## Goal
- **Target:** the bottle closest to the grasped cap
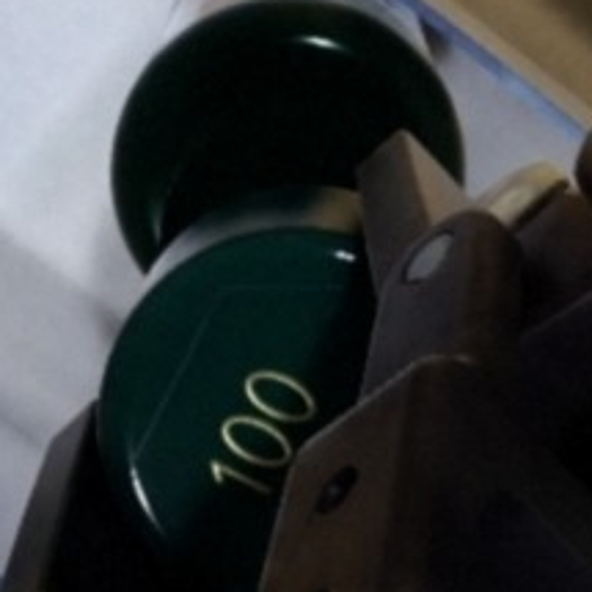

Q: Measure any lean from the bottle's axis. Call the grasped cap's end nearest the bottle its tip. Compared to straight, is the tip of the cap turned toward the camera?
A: No
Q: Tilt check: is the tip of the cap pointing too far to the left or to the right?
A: right
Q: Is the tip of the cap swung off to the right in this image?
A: Yes.
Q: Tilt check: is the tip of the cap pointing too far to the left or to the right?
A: right
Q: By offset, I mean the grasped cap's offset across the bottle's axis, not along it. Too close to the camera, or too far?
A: Too far.
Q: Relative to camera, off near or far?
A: Far
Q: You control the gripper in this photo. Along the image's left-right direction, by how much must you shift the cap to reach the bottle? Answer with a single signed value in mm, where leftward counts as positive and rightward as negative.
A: +2.4 mm
